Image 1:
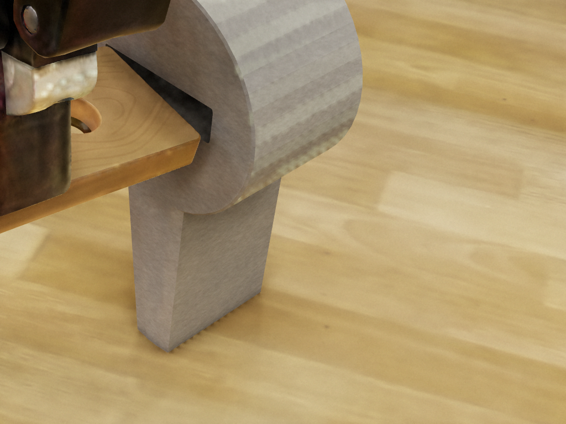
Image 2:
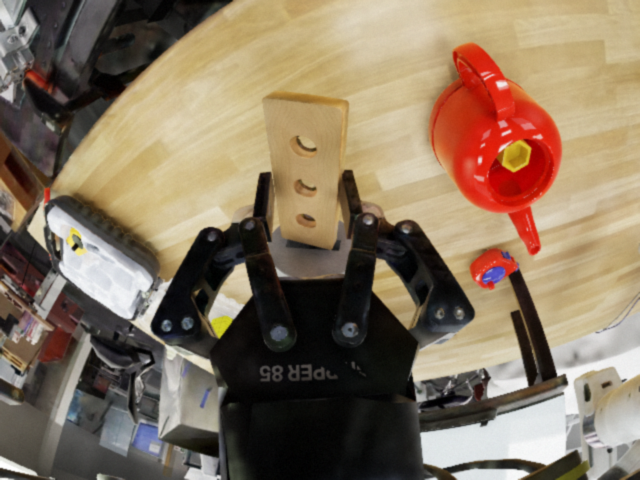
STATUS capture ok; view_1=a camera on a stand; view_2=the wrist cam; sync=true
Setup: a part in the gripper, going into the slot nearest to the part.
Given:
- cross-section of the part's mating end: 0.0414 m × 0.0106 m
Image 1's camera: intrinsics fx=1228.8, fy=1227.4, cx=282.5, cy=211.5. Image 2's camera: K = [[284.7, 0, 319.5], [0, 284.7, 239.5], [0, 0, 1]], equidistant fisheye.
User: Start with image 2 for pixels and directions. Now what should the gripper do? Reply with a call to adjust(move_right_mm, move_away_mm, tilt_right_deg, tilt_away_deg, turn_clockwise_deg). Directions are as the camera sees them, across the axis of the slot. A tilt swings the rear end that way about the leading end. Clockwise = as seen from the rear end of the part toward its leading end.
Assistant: adjust(3.1, 0.5, 0, 8, -11)
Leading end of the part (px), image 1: (152, 100)
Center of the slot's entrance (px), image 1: (156, 92)
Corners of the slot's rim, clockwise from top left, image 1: (103, 41), (212, 109), (210, 146), (104, 77)
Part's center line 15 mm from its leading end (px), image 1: (107, 114)
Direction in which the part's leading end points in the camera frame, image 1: [0.68, -0.29, 0.67]
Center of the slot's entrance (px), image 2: (313, 243)
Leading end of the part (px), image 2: (309, 240)
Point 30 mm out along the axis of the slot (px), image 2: (313, 214)
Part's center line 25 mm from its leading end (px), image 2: (308, 219)
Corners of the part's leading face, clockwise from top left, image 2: (287, 229), (335, 241), (332, 251), (282, 239)
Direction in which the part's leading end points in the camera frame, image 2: [-0.02, 0.60, 0.80]
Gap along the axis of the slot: 4.2 mm
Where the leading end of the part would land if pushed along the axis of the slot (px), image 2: (309, 244)
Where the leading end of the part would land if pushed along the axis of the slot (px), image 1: (164, 95)
